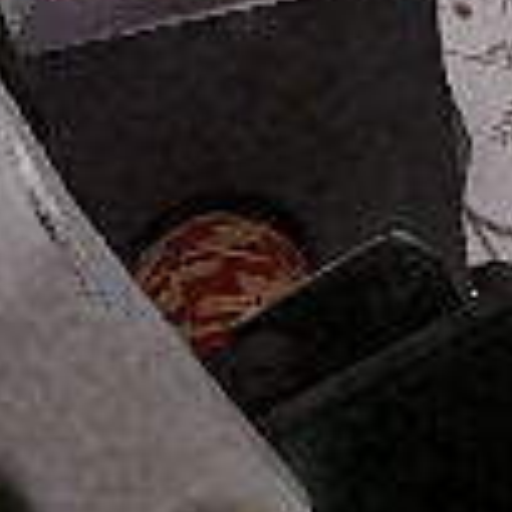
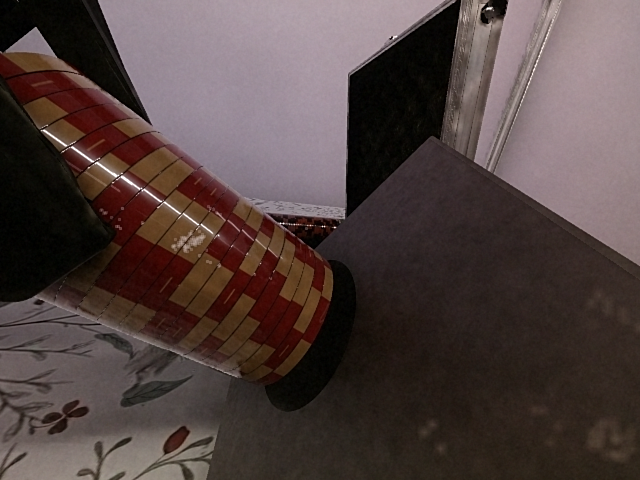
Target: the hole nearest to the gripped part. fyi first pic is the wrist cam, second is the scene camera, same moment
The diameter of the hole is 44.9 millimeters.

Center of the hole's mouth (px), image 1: (222, 283)
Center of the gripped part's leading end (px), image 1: (221, 297)
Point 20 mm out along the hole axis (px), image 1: (231, 329)
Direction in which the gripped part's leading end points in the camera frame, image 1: [-0.05, -0.20, 0.98]
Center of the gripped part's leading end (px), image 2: (285, 312)
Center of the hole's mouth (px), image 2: (303, 324)
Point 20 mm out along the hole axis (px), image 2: (246, 298)
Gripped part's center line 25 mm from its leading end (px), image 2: (210, 268)
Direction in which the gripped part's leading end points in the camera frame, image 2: [0.71, 0.57, 0.41]
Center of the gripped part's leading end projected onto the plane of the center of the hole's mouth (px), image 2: (305, 321)
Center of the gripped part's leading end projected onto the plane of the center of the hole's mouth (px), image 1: (218, 281)
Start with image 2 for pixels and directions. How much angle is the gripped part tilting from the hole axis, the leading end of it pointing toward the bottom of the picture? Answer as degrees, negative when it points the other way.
5
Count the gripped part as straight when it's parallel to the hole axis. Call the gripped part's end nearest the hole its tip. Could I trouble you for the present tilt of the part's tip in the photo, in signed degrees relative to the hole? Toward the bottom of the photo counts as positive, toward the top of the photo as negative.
+5°
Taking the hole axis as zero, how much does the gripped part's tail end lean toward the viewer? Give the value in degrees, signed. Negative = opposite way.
3
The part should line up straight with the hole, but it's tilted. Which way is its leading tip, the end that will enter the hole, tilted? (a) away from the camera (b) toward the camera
a
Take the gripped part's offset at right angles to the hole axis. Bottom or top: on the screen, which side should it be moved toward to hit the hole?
bottom
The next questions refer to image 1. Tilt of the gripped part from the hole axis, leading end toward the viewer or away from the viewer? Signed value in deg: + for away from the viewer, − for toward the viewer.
5
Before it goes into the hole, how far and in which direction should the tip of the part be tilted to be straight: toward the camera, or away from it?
5° toward the camera
